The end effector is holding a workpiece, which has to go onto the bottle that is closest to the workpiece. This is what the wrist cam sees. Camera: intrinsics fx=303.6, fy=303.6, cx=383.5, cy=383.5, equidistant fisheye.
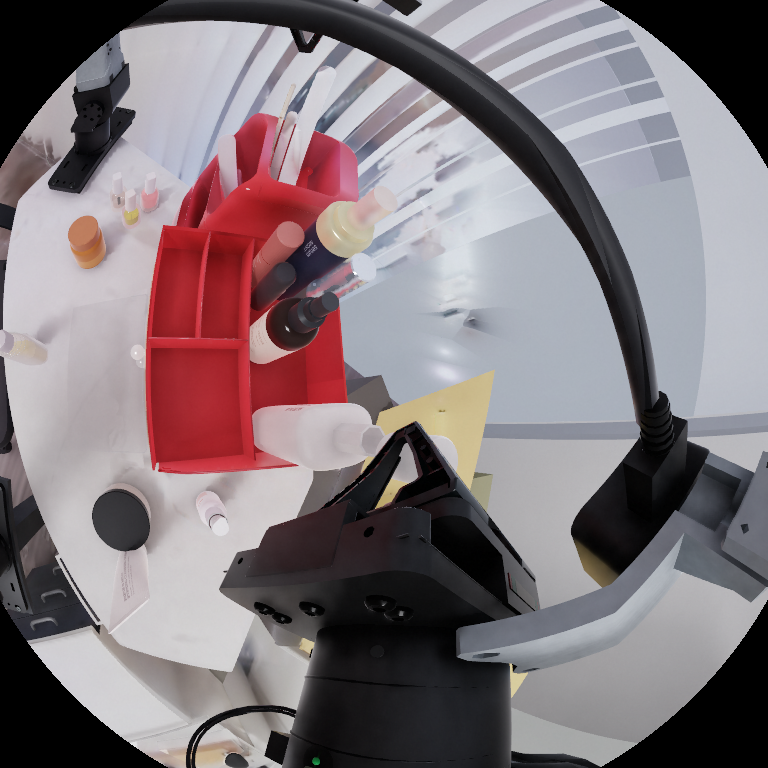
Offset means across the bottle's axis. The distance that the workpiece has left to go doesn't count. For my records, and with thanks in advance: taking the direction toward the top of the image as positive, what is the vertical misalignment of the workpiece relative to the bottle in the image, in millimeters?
-7 mm
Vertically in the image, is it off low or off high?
Low
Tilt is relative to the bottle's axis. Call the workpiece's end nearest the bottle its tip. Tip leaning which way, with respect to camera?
Away from the camera.
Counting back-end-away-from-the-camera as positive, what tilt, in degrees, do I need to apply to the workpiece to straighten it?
7 degrees
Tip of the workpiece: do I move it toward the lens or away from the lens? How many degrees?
Toward the lens, 7°
